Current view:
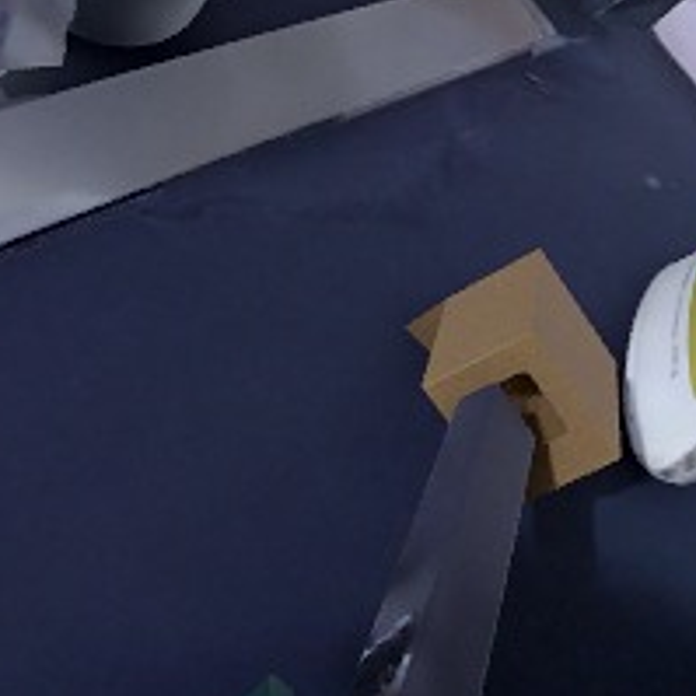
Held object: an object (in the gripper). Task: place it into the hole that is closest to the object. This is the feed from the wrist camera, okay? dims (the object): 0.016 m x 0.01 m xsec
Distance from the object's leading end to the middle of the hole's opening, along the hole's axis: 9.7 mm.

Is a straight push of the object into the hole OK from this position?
Not yet. Swing the object's back end 3° to the right and 3° further from the camera, pivoting on its leading end. Shift the object 0.0054 m to the right and 0.0043 m further from the camera. Then guide it straight in.
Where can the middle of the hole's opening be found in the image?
[523, 413]
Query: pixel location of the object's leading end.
[497, 418]
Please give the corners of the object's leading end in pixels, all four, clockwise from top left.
[455, 398], [497, 378], [538, 438], [497, 457]
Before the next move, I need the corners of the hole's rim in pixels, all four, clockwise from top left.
[476, 393], [526, 368], [570, 431], [521, 454]
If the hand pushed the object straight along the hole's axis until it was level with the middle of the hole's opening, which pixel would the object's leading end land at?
[500, 393]
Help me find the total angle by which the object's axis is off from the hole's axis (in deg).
5°
